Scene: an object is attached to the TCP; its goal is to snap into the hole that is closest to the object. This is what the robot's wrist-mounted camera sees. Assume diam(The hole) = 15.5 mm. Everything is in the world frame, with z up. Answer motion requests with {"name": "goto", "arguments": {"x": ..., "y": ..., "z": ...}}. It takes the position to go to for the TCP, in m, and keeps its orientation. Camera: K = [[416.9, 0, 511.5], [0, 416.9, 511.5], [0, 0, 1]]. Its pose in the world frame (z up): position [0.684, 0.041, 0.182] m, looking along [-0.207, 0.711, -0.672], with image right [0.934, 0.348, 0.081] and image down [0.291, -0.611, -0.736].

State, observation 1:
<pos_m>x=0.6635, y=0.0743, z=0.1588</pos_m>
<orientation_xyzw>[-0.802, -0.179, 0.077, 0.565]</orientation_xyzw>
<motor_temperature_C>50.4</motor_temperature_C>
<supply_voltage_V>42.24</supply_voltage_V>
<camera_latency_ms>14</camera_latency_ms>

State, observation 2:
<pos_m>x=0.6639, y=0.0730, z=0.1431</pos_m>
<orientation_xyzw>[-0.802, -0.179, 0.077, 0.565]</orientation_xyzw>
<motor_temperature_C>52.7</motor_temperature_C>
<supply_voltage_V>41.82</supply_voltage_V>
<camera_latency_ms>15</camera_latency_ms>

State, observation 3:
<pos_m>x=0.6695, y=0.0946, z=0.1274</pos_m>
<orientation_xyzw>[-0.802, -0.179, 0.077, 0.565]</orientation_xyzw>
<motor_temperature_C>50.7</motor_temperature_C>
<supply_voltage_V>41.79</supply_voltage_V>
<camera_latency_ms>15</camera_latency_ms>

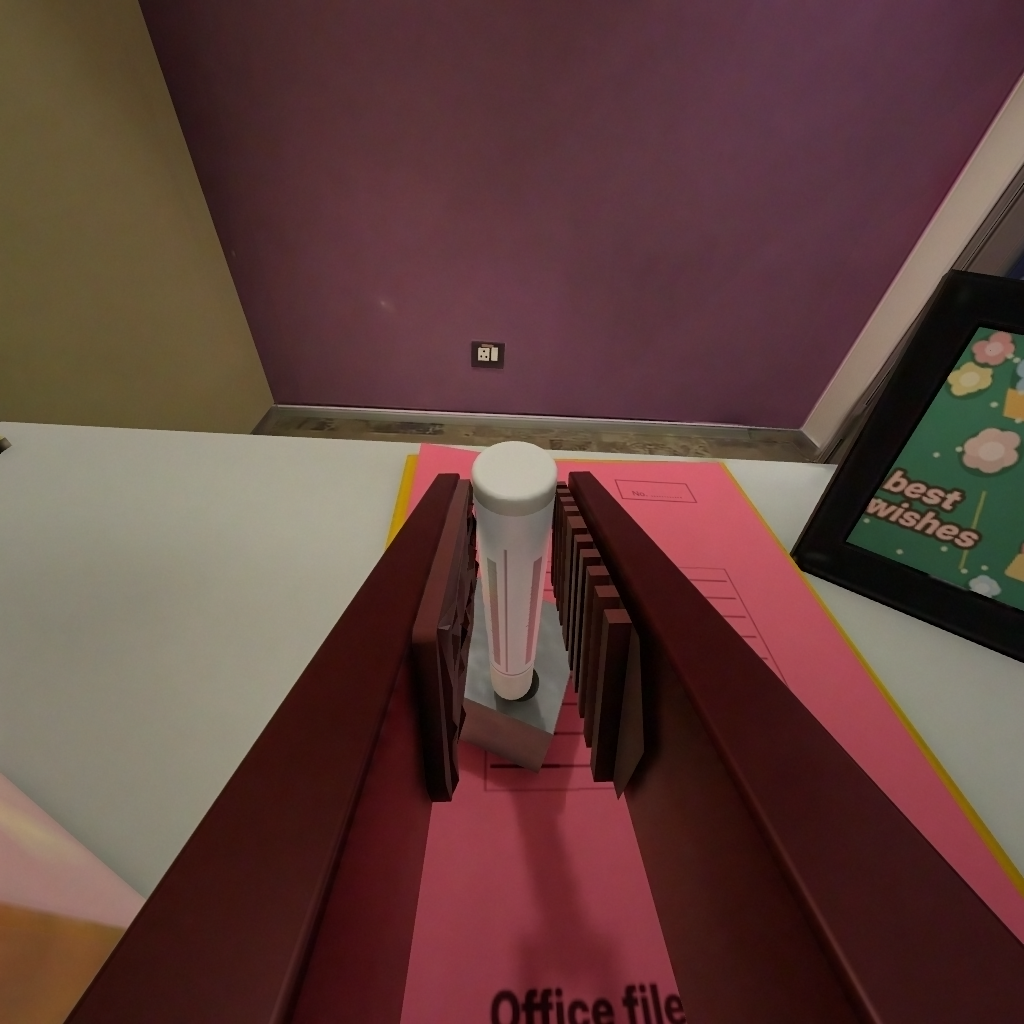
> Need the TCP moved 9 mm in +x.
{"name": "goto", "arguments": {"x": 0.6785, "y": 0.0946, "z": 0.1274}}

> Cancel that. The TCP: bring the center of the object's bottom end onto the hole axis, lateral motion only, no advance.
{"name": "goto", "arguments": {"x": 0.6717, "y": 0.0973, "z": 0.1274}}
